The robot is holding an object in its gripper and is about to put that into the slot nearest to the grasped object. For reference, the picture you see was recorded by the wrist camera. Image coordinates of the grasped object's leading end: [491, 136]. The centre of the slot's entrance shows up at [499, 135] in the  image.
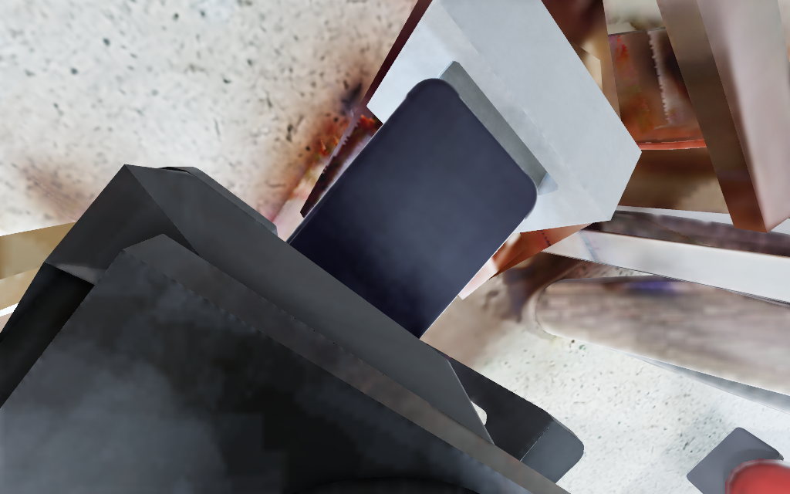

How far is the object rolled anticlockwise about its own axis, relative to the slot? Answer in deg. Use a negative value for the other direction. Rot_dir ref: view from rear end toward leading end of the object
-1
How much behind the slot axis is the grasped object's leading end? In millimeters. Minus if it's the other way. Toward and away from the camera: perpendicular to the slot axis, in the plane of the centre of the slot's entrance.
-12
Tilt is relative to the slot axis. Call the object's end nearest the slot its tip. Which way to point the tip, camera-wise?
Away from the camera.
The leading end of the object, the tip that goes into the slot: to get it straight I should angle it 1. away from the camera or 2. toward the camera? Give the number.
1
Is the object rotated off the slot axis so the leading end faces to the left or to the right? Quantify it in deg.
6° right
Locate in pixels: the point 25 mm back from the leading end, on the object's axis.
[455, 177]
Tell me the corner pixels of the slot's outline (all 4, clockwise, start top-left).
[454, 56], [561, 189], [534, 196], [433, 79]
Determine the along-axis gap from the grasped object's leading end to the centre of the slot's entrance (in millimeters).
15
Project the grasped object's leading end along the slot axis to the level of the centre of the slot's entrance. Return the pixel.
[505, 116]
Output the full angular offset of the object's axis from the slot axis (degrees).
20
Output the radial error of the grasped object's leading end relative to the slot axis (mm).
12
